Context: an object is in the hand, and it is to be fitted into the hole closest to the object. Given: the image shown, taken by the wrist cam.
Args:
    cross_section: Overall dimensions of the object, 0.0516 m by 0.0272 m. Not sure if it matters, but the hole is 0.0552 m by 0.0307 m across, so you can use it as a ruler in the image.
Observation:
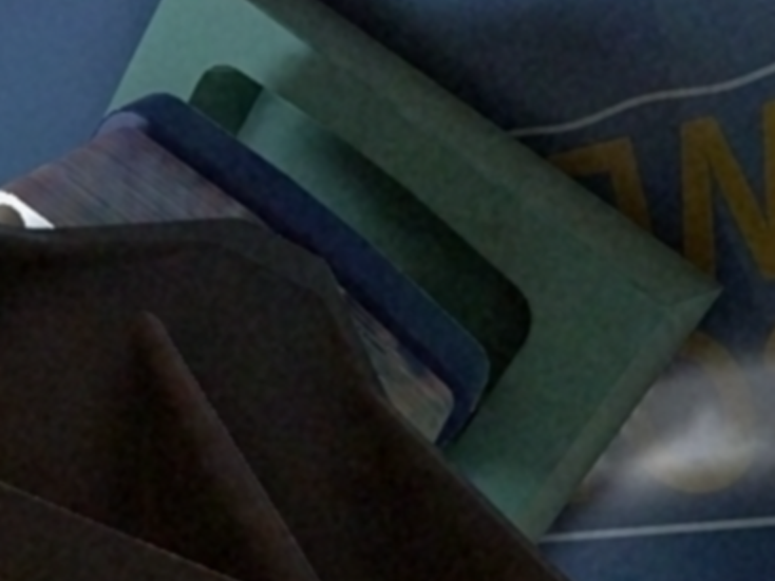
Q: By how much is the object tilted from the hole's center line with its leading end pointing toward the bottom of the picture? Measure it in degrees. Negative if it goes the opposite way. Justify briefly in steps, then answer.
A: Leading end at (271, 287)
10 mm back along its center line: (241, 316)
If it were straight, that would be at (222, 297)
The difference has a component of 22.4 px toward the bottom of the picture
At about 8.89 px/mm, that's 22.4 / 8.89 = 2.5 mm
Its tail end leans asin(2.5 / 10) = 14° that way, so its leading end points toward the top of the picture
So: -14
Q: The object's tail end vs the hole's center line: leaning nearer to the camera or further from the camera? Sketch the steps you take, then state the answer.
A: Leading end at (271, 287)
10 mm back along its center line: (241, 316)
If it were straight, that would be at (222, 297)
The difference has a component of 12.8 px nearer to the camera
At about 7.13 px/mm, that's 12.8 / 7.13 = 1.8 mm
Its tail end leans asin(1.8 / 10) = 10° that way, so its leading end points further from the camera
So: Nearer
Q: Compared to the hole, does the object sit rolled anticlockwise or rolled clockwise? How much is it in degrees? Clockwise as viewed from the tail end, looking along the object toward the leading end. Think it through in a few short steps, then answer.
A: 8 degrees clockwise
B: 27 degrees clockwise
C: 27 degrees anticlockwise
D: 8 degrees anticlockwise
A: Across its leading end, its midline runs from (110, 152) to (440, 429)
Matched to the hole, that would run from (98, 175) to (457, 407)
So it's rolled about 8° clockwise
So: A
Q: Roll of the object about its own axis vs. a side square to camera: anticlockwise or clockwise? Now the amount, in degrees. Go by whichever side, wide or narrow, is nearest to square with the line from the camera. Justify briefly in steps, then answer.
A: Across its leading end, its midline runs from (110, 152) to (440, 429)
Square to the camera, that would run from (124, 134) to (423, 445)
So it's rolled about 7° anticlockwise
So: Anticlockwise, 7 degrees
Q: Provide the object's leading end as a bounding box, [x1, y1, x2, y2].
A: [58, 69, 512, 501]
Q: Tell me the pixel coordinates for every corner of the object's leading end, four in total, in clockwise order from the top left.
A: (166, 69), (512, 351), (374, 501), (58, 231)
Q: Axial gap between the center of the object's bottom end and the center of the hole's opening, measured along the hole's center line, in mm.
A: 10.2 mm
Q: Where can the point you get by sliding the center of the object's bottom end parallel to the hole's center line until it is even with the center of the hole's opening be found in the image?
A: (316, 278)
